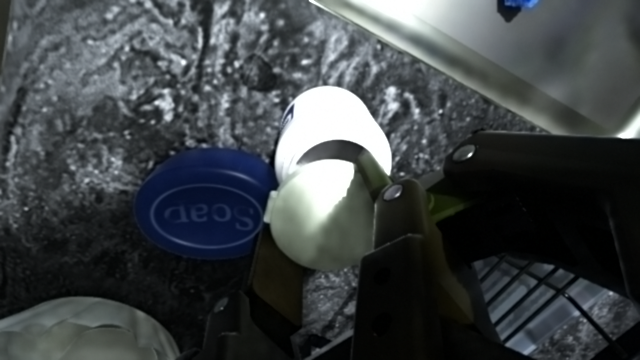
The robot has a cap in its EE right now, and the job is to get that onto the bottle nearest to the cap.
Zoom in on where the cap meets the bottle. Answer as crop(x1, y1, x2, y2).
crop(210, 110, 430, 330)
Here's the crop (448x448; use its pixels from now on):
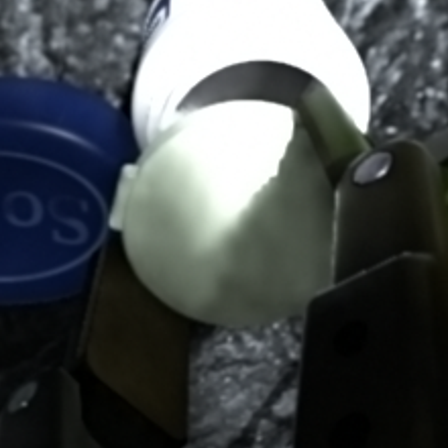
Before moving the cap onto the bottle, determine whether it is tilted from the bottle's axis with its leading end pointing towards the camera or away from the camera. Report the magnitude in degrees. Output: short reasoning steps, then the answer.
Leading end at (242, 208)
10 mm back along its center line: (246, 238)
If it were straight, that would be at (246, 237)
The difference has a component of 0.2 px away from the camera
At about 4.9 px/mm, that's 0.2 / 4.9 = 0.0 mm
Its rear end leans asin(0.0 / 10) = 0° that way
=> 0°
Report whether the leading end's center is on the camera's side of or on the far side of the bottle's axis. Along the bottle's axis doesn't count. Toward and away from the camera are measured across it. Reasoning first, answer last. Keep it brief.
Leading end at (242, 208), bottle at (257, 146)
Gap along the axis ≈ 4.0 mm
Pushed straight on, it lands at (240, 198)
Its miss has a component of 47.9 px away from the camera
Scale that way ≈ 4.72 px/mm
Offset = 47.9 / 4.72 = 10.1 mm
=> far side
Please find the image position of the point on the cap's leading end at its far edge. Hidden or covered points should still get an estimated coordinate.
(259, 301)
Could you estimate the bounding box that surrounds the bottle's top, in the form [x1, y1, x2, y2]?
[157, 50, 357, 232]
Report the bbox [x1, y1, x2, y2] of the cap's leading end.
[124, 100, 357, 303]
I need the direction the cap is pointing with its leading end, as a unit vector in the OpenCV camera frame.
[-0.05, -0.42, 0.90]
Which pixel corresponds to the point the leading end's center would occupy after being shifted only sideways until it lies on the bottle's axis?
(259, 156)
